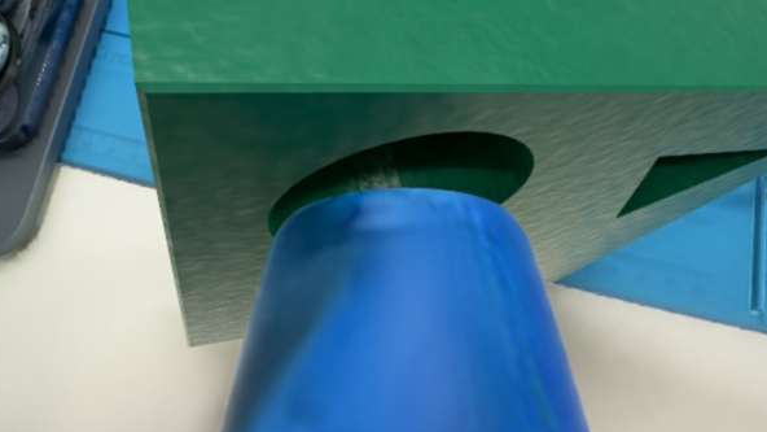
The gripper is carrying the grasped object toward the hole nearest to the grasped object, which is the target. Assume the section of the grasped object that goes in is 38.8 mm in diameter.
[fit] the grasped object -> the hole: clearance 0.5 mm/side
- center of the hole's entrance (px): (403, 204)
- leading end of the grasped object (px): (399, 227)
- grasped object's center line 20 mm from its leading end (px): (403, 399)
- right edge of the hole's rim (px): (532, 170)
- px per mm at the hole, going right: 6.7
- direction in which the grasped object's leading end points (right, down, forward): [-0.03, -0.94, 0.33]
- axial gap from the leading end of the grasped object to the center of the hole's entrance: 7 mm
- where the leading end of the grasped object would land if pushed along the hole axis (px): (385, 174)
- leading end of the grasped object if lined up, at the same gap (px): (416, 251)
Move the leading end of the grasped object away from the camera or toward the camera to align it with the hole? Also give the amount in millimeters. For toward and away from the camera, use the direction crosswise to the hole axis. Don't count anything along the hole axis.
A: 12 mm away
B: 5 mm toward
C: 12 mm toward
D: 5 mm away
A
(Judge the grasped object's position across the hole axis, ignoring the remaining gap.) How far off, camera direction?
12 mm too close to the camera.
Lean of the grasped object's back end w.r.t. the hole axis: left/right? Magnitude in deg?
left, 12 degrees
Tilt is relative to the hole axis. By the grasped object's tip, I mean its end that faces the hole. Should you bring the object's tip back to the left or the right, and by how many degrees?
The left, 12°
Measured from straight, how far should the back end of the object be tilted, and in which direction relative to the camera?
2°, away from the camera
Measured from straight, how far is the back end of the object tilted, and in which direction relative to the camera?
2°, toward the camera
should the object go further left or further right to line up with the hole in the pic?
further right
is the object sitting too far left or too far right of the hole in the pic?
too far left
